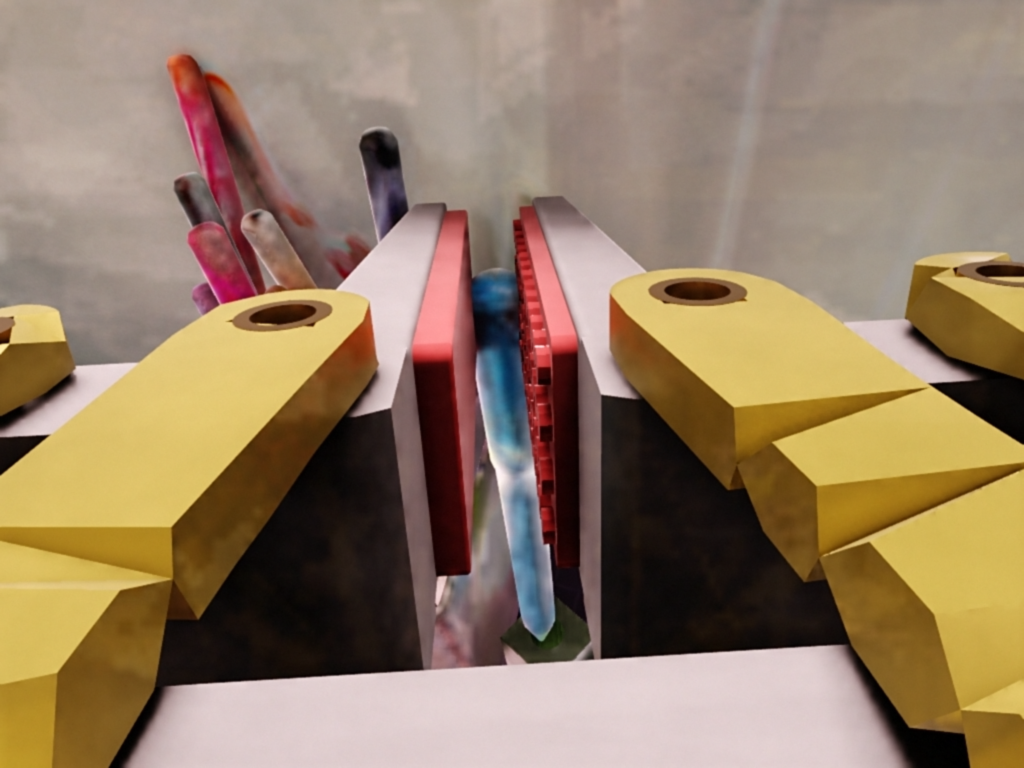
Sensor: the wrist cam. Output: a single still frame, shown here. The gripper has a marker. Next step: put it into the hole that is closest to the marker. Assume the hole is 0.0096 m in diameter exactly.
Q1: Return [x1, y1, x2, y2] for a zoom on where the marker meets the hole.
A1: [470, 590, 600, 720]
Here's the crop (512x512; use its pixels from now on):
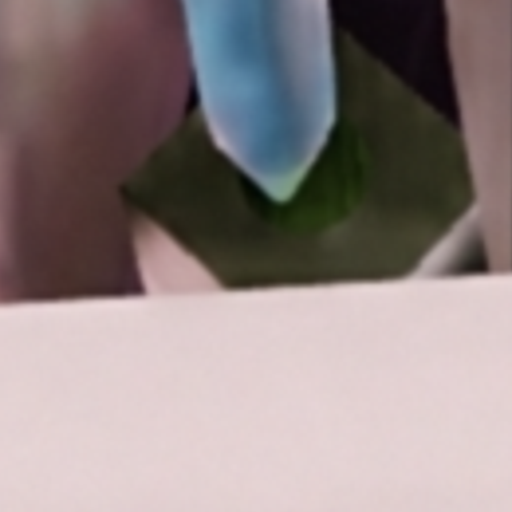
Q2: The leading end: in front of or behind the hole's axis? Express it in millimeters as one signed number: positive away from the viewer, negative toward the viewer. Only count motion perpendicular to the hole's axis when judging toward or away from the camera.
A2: -4
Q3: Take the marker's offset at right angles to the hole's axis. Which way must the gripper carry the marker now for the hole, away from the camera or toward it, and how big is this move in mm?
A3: Away from the camera, 4 mm.
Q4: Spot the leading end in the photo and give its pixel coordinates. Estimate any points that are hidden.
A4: (281, 190)
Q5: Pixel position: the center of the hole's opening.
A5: (303, 166)
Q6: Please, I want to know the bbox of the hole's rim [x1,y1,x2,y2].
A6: [237, 101, 369, 233]
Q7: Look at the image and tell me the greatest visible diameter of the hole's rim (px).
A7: 134 px
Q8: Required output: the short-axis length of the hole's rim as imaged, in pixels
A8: 129 px
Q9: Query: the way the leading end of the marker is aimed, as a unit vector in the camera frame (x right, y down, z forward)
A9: [0.08, 0.65, 0.76]
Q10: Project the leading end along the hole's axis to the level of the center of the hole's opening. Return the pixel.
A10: (286, 226)
